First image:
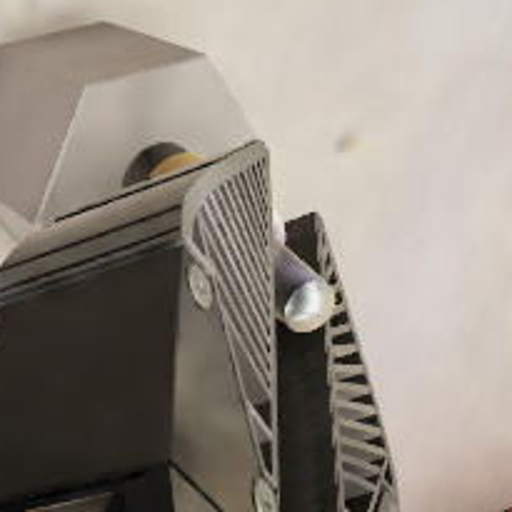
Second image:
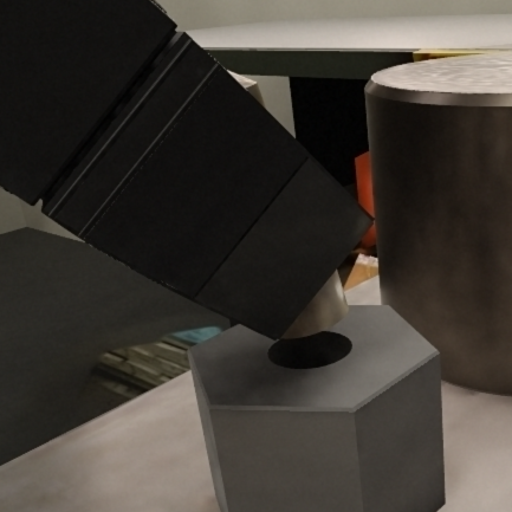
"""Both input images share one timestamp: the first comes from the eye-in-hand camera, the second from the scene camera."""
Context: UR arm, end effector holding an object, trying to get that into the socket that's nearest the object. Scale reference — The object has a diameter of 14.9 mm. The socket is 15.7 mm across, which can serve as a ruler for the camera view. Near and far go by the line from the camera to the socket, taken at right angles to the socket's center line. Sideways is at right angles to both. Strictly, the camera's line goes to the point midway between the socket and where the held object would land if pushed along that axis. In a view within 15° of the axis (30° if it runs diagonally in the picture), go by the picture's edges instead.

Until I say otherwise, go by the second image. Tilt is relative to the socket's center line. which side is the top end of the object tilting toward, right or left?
left
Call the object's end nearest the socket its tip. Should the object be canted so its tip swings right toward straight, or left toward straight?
Left
